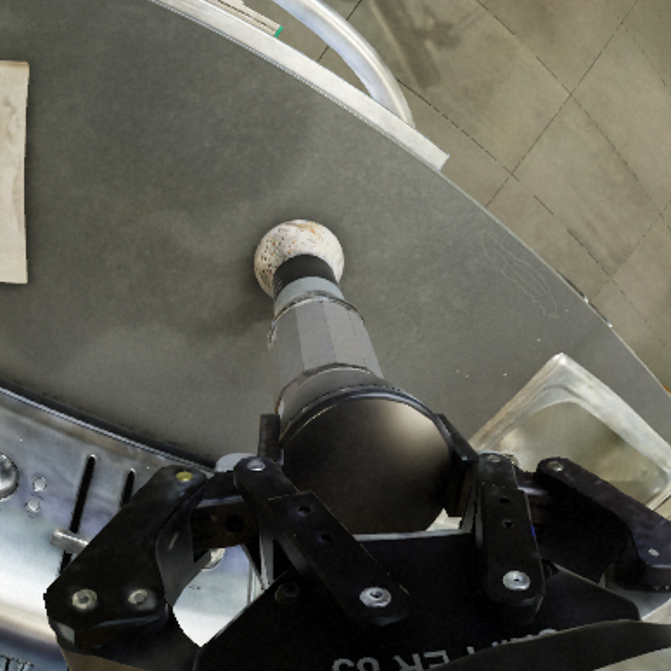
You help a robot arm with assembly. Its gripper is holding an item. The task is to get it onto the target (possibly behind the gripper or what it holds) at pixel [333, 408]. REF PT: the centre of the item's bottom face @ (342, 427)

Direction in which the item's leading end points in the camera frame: [0.00, -0.17, 0.99]
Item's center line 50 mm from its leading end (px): (363, 482)
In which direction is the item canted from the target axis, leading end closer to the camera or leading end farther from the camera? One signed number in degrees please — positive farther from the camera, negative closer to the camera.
26
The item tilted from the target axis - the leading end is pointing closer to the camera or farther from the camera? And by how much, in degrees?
Farther, 26 degrees
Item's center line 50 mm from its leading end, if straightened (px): (364, 532)
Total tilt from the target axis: 26 degrees
